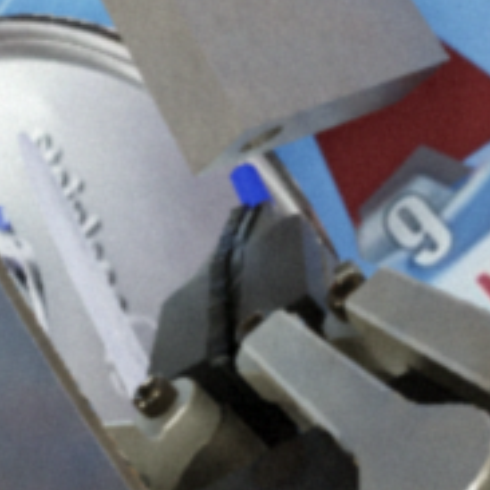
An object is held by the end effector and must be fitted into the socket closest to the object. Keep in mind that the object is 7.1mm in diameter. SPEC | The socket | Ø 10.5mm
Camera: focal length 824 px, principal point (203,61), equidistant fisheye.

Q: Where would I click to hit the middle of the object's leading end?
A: (240,168)
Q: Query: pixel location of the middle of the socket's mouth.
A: (261,139)
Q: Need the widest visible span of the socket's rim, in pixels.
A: 50
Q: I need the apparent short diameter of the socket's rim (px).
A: 10
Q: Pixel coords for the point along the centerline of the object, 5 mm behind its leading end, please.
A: (250,188)
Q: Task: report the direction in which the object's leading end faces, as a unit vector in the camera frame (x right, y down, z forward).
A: [-0.38, -0.75, 0.53]
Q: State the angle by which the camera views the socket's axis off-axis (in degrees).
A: 78
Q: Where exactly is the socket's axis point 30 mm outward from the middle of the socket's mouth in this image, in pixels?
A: (331,264)
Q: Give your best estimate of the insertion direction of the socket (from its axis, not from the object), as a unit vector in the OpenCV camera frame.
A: [-0.46, -0.83, 0.31]
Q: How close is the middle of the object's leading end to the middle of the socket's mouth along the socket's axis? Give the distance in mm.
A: 4 mm
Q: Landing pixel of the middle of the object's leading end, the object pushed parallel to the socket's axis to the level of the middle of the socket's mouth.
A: (232,153)
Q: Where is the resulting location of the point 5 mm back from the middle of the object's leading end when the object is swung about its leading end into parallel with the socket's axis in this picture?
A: (252,189)
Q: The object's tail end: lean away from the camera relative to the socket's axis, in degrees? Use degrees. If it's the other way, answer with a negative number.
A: -14
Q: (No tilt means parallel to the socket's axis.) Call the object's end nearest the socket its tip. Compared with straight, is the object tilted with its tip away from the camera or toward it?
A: It's tilted with its tip away from the camera.
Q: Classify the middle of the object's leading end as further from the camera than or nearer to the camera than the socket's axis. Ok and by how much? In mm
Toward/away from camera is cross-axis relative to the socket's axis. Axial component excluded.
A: Unclear from this view: somewhere between 5 mm nearer and 8 mm further. A closer look or another angle would help.
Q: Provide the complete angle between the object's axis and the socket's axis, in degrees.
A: 14
